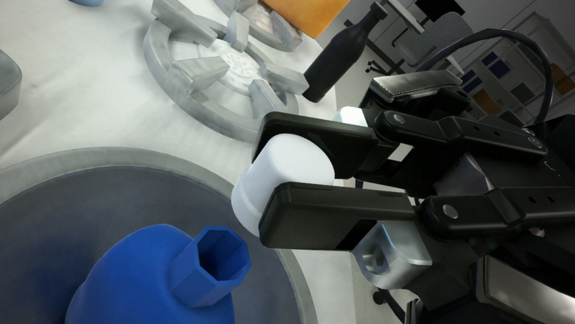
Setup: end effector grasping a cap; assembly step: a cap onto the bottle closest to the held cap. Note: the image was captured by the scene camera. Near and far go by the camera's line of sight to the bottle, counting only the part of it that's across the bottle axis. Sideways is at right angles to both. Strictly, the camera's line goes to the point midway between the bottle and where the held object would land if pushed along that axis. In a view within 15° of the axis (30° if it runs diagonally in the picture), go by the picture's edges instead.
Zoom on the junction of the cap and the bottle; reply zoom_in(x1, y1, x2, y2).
zoom_in(170, 114, 380, 324)
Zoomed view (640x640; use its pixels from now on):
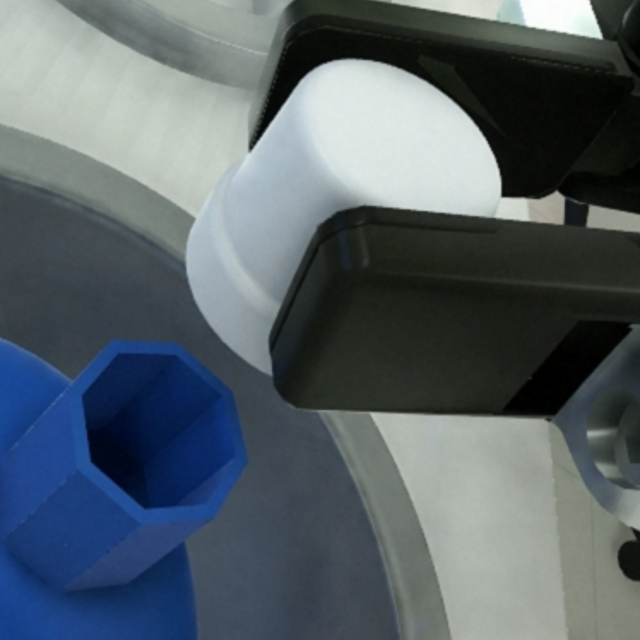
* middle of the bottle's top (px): (161, 426)
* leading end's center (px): (300, 283)
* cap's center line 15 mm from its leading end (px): (365, 192)
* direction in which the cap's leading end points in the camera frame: [-0.45, 0.66, 0.60]
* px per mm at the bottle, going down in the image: 10.1
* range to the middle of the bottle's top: 10.4 cm
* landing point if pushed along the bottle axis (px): (234, 342)

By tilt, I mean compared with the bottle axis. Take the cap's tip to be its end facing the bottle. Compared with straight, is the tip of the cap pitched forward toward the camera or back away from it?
The tip is pitched back away from the camera.

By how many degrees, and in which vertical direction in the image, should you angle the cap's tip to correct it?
9° up

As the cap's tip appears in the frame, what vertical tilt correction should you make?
Tip tilted up

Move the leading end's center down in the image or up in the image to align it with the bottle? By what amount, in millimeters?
1 mm down

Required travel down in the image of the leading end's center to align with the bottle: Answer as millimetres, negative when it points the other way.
1

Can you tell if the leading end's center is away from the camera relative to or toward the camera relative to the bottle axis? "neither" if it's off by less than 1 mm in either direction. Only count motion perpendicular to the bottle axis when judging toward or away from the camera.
away

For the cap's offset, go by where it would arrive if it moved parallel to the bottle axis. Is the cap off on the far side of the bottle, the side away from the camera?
Yes
